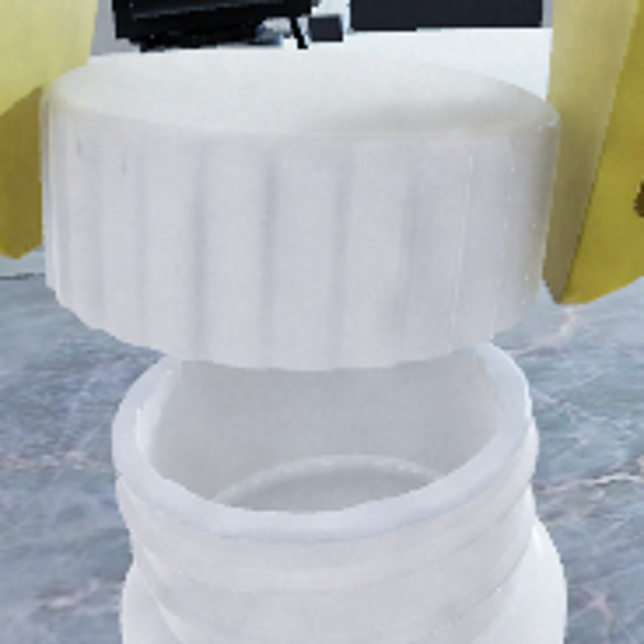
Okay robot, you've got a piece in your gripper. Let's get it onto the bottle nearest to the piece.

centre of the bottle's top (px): (318, 397)
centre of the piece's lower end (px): (293, 254)
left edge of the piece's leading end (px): (51, 250)
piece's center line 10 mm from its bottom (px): (299, 139)
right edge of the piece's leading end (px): (530, 261)
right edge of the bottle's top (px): (527, 373)
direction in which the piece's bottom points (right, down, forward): [-0.10, 0.90, 0.41]
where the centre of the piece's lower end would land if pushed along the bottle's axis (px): (305, 365)
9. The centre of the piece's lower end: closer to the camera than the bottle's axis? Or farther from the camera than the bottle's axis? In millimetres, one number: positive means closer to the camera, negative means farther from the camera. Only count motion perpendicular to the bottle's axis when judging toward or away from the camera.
-5.7
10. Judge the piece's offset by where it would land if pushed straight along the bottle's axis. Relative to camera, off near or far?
Far
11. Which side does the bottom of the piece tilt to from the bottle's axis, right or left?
left
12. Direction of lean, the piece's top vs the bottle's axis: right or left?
right
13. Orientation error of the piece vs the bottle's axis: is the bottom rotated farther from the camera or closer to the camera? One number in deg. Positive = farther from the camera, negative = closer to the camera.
-0.3
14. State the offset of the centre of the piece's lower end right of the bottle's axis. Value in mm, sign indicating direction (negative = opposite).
-0.8
